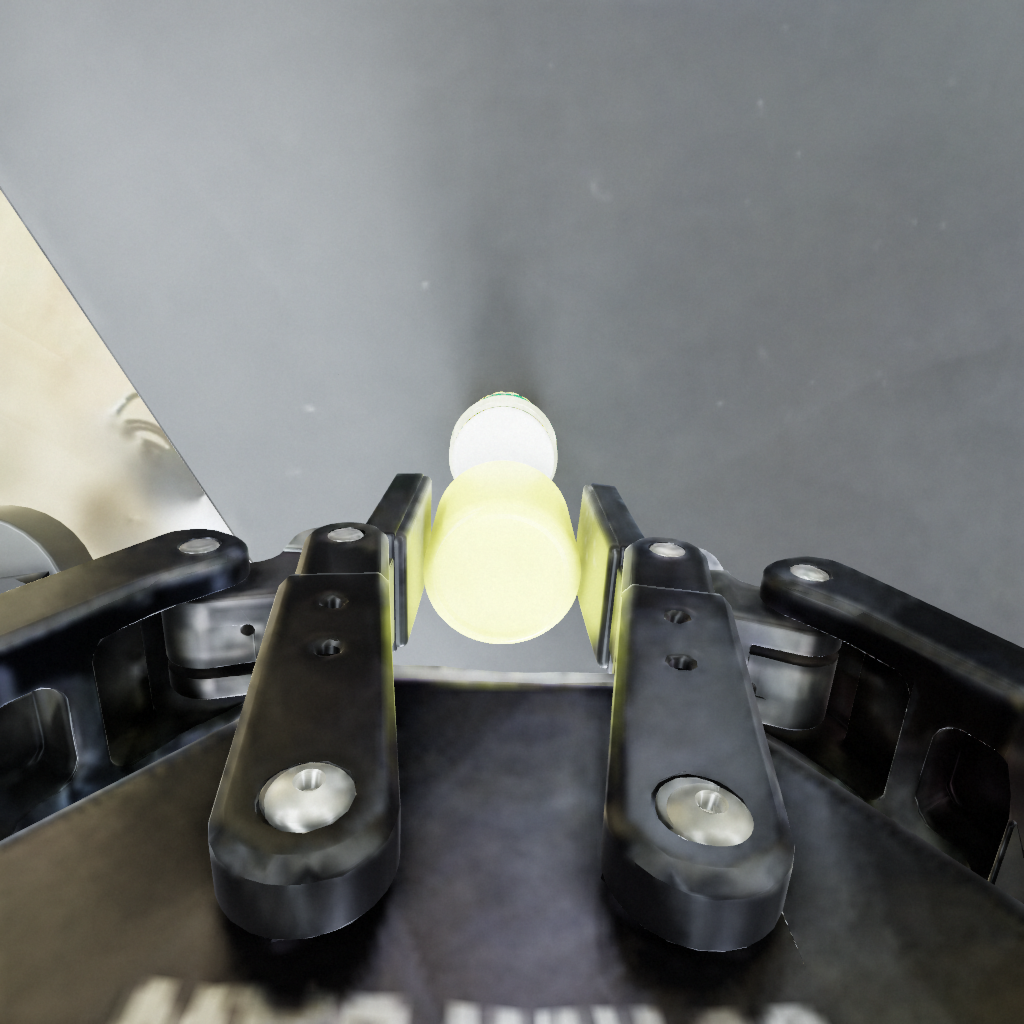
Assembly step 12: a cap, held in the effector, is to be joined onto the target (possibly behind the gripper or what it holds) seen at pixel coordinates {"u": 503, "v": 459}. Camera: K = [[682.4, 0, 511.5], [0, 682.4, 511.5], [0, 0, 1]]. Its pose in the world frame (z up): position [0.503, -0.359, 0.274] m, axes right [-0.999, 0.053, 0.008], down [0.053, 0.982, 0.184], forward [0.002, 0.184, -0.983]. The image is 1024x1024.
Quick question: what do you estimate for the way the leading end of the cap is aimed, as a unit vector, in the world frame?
[-0.01, -0.15, -0.99]
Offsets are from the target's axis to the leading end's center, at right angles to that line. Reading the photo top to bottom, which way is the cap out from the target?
Toward the bottom
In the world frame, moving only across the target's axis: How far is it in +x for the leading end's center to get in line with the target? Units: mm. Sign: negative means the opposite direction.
-0.9
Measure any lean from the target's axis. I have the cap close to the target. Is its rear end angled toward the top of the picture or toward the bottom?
Bottom
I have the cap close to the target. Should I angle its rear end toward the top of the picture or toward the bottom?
Top
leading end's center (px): [502, 524]
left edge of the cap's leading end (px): [435, 524]
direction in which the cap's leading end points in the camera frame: [-0.01, -0.33, 0.95]
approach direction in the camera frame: [-0.01, -0.18, 0.98]
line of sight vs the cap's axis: 20°
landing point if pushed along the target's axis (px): [502, 516]
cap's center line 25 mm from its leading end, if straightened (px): [501, 550]
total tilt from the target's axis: 8°
